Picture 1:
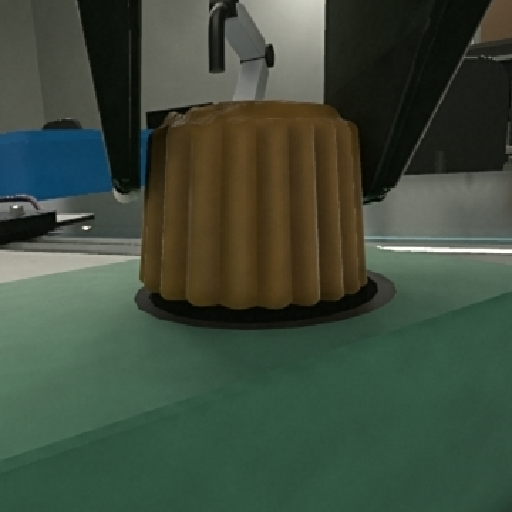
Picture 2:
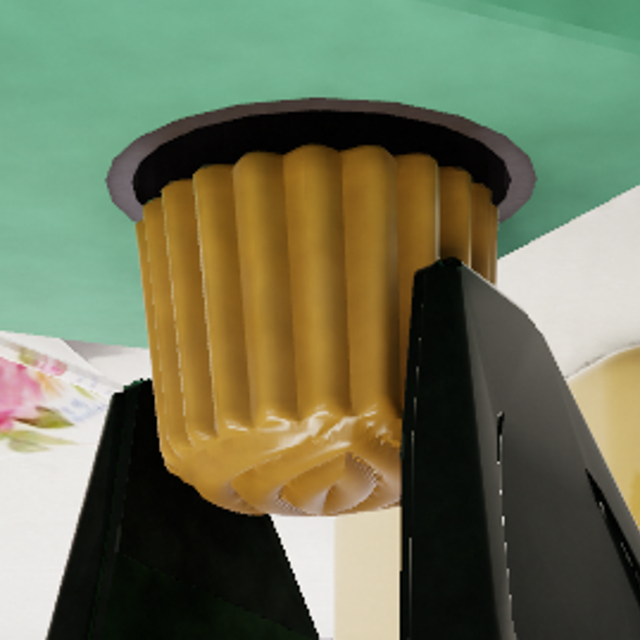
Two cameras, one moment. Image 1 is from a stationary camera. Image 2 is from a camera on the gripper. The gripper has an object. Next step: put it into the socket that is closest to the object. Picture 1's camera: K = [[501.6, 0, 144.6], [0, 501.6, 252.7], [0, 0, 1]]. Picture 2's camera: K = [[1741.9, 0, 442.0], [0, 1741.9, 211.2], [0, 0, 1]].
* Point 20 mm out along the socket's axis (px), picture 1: (253, 135)
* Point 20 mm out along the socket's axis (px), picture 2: (323, 443)
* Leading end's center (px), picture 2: (317, 219)
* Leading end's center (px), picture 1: (249, 277)
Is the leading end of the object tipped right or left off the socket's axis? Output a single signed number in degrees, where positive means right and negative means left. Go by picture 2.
-2
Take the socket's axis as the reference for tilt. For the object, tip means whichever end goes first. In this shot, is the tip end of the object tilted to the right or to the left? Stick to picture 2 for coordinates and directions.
It's tilted to the left.
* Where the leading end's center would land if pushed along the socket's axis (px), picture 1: (250, 290)
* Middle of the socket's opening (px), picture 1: (259, 286)
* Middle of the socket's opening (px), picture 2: (322, 189)
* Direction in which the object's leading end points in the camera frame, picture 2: [-0.07, -0.93, 0.37]
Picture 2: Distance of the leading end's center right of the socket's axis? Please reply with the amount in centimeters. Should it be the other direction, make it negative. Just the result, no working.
0.0
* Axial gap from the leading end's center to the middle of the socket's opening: 0.2 cm
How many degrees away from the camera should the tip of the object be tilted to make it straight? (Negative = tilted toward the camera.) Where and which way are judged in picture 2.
-2°
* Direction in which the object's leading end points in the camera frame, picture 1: [0.03, 0.98, 0.18]
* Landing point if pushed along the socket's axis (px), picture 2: (317, 199)
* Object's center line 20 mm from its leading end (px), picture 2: (329, 470)
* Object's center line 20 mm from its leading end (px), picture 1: (250, 121)
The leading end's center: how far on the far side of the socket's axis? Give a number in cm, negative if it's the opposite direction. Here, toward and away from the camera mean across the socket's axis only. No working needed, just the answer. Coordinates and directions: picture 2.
0.2
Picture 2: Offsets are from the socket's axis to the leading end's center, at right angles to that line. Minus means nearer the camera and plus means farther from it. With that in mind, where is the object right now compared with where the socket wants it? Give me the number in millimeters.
+2 mm
